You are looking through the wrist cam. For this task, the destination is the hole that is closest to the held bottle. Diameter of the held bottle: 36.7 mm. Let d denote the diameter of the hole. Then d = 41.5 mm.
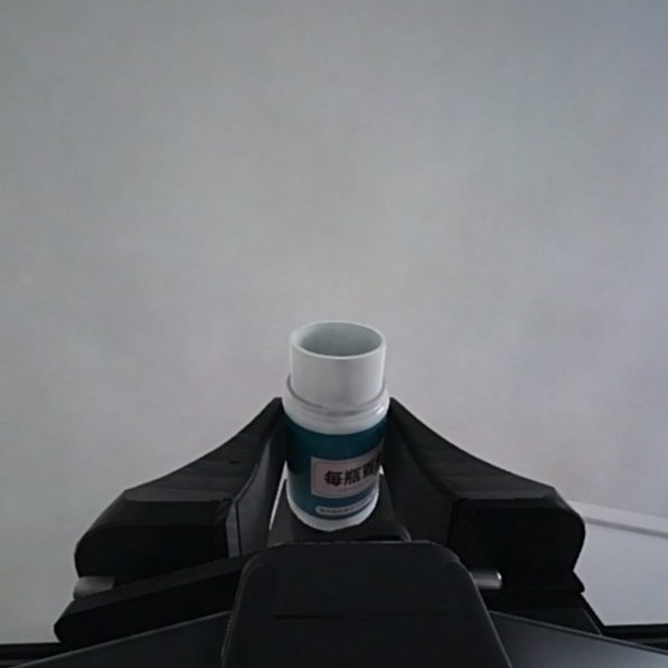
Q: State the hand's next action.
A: Tilt the held bottle's back end 8° left and 6° closer to the camera, pivoting on its leading end. Then guide it straight in.
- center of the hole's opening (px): [337, 515]
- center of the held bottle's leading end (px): [332, 490]
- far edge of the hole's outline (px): [331, 474]
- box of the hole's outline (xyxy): [290, 473, 384, 569]
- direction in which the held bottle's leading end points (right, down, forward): [-0.04, 0.92, 0.40]

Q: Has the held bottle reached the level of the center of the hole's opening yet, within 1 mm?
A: no
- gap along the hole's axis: 18.8 mm
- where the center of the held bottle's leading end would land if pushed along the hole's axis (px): [336, 515]
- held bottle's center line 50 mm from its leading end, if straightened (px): [317, 397]
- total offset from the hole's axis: 0.4 mm
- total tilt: 10°
